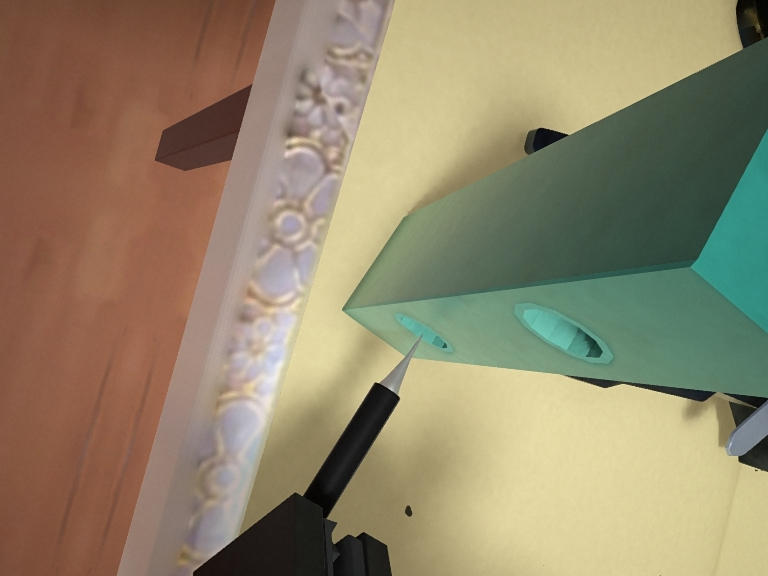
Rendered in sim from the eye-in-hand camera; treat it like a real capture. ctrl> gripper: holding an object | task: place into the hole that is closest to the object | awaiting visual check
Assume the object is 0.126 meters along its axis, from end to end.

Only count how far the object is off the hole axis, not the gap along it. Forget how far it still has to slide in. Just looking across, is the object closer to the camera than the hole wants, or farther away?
closer

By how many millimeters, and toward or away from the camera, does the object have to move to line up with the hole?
3 mm away from the camera.

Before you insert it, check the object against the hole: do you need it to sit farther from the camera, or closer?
Farther
